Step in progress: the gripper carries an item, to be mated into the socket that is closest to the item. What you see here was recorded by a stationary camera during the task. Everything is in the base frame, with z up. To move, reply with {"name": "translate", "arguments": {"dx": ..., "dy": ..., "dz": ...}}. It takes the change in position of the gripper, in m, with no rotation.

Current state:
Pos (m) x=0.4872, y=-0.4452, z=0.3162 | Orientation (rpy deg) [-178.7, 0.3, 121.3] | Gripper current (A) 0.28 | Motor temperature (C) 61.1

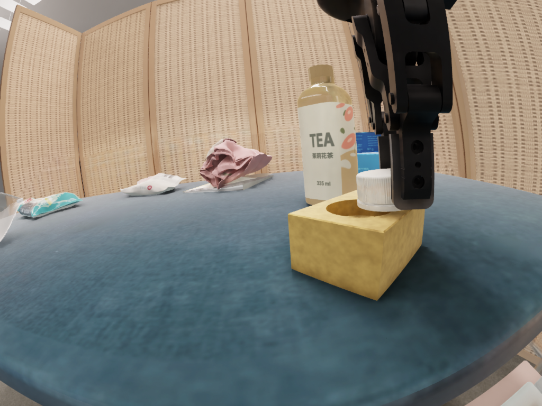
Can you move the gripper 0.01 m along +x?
{"name": "translate", "arguments": {"dx": 0.0100, "dy": 0.0000, "dz": 0.0000}}
